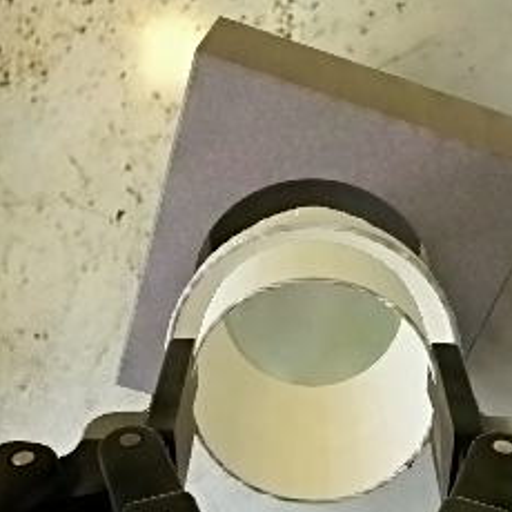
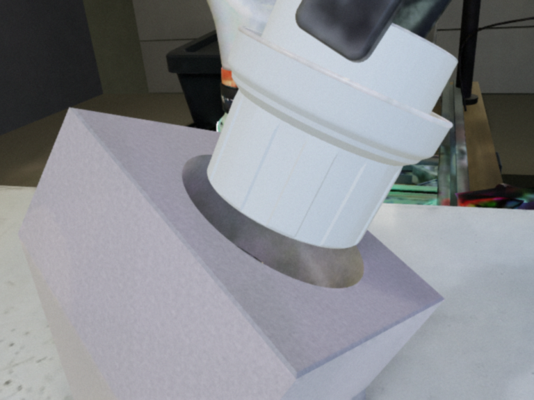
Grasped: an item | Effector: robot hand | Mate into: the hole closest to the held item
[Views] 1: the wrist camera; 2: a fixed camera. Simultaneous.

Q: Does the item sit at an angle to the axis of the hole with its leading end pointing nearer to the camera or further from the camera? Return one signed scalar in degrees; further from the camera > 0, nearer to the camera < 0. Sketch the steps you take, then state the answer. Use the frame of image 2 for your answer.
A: If it were straight, the item would be seen about 69° from end-on
It's seen about 72° from end-on
Its rear end leans 72 - 69 = 3° further from the camera, so its leading end points nearer to the camera
Final answer: -3
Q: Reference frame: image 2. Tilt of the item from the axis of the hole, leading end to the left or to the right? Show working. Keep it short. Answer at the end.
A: Leading end at x=283, y=203
50 mm back along its center line: x=348, y=68
If it were straight, that would be at x=365, y=78
The difference has a component of 19.7 px to the left
At about 3.18 px/mm, that's 19.7 / 3.18 = 6.2 mm
Its rear end leans asin(6.2 / 50) = 7° that way, so its leading end points to the right
Final answer: right
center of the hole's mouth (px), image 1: x=311, y=294
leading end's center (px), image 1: x=312, y=301
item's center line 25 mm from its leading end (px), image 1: x=312, y=332
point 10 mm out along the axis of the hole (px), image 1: x=310, y=309
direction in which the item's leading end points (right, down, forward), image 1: [0.04, -0.42, 0.91]
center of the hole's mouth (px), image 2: x=276, y=214
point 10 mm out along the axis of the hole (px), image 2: x=291, y=191
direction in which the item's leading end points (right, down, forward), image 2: [-0.40, 0.86, 0.32]
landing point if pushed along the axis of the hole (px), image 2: x=276, y=214
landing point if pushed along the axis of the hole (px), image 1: x=312, y=294
